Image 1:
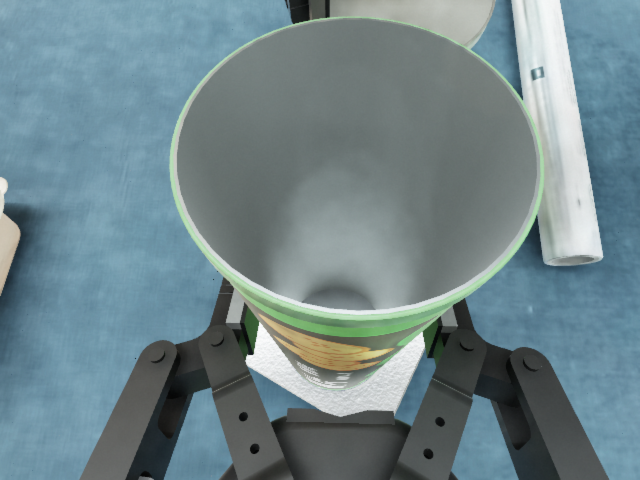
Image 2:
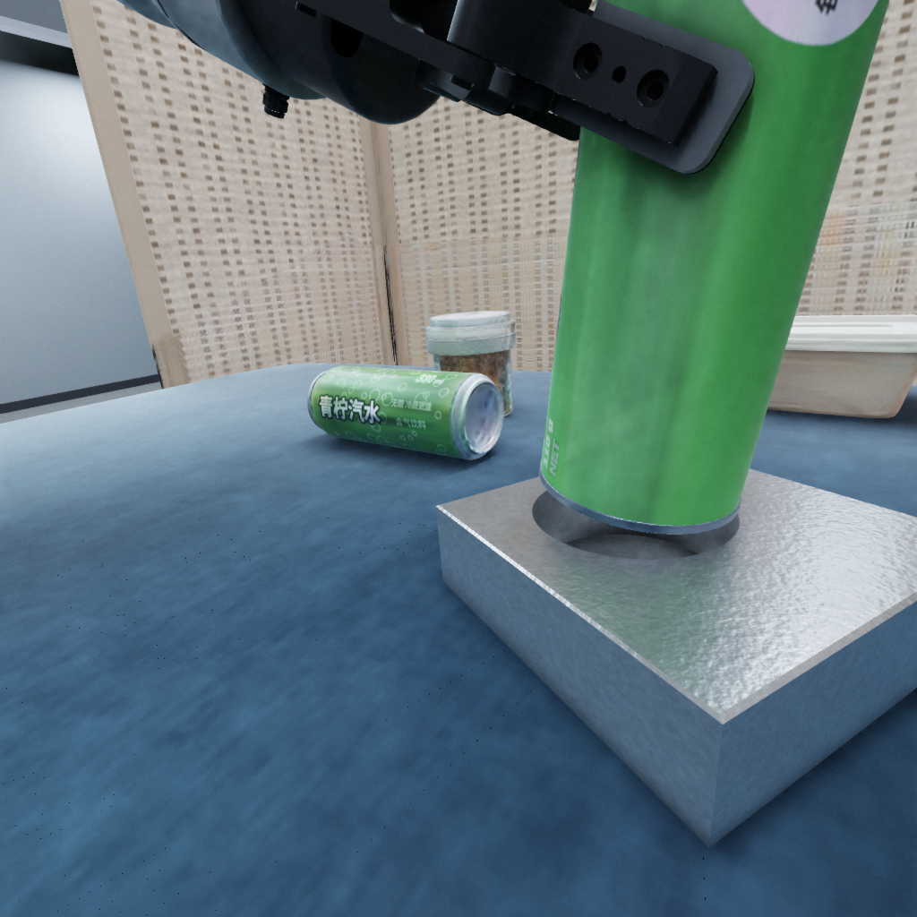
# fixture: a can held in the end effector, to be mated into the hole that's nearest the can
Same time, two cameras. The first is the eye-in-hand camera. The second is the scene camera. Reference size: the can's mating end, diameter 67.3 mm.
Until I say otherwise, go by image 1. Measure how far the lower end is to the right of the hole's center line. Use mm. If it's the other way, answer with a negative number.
-3.6
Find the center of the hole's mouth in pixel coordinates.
[340, 338]
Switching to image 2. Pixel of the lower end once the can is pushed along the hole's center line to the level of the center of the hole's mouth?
[633, 506]
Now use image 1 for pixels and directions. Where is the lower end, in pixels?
[335, 337]
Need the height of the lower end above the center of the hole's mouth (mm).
9.2 mm
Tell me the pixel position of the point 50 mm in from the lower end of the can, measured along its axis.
[336, 320]
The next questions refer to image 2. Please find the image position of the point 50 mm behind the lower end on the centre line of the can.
[663, 341]
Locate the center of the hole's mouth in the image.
[630, 509]
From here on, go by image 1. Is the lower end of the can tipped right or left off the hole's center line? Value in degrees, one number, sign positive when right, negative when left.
-1
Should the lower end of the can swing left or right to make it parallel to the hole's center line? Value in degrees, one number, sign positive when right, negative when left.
+1
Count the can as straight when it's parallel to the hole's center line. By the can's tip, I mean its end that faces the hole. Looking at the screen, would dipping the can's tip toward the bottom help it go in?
No
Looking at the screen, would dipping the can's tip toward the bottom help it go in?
No
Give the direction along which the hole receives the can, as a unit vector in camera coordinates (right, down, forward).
[0.04, 0.27, 0.96]
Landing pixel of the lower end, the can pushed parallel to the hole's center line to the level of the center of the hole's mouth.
[335, 337]
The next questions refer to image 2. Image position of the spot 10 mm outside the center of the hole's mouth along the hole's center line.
[631, 483]
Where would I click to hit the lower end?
[634, 482]
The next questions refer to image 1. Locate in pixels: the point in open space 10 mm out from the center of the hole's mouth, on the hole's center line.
[340, 337]
